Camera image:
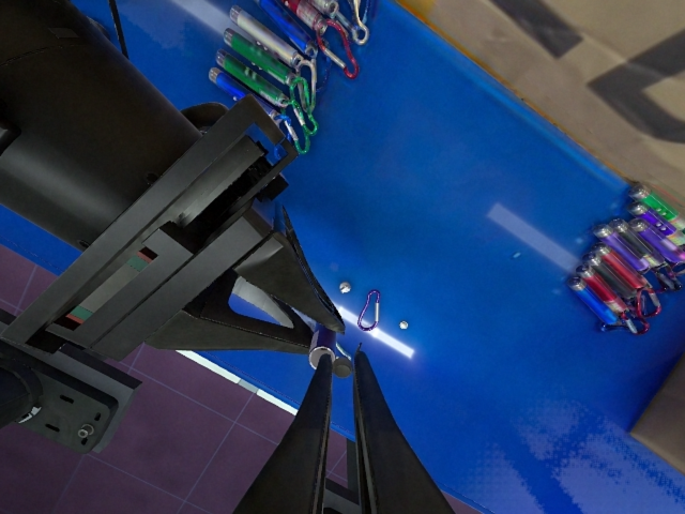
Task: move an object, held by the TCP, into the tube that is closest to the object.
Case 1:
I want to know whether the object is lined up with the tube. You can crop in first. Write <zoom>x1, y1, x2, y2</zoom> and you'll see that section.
<zoom>310, 280, 420, 390</zoom>
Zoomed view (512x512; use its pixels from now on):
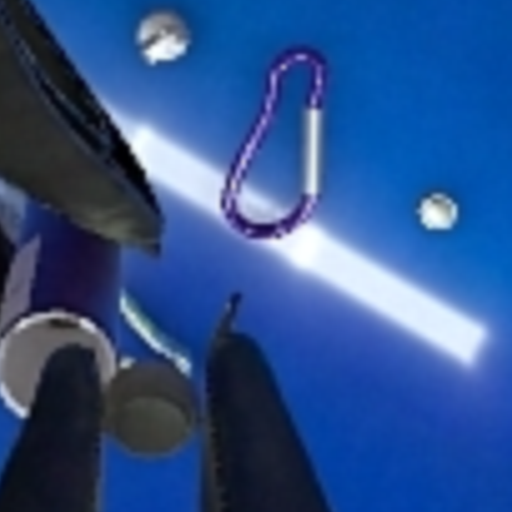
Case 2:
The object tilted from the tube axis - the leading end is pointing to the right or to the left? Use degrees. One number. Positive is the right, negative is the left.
+0.4
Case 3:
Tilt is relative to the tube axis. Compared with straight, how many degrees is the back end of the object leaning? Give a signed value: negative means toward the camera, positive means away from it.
+9.0°
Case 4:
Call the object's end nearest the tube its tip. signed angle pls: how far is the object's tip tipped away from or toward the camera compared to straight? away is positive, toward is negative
-9.0°
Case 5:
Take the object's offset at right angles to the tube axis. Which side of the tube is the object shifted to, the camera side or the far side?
The camera side, 3.0 mm.
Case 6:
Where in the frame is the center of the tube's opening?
(55, 368)
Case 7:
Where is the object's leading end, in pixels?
(151, 397)
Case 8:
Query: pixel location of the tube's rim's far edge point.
(52, 417)
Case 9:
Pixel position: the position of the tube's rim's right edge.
(109, 371)
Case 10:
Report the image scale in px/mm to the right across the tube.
10.1
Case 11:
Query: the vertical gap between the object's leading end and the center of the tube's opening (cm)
0.83
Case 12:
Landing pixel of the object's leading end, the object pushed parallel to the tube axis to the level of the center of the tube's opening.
(150, 346)
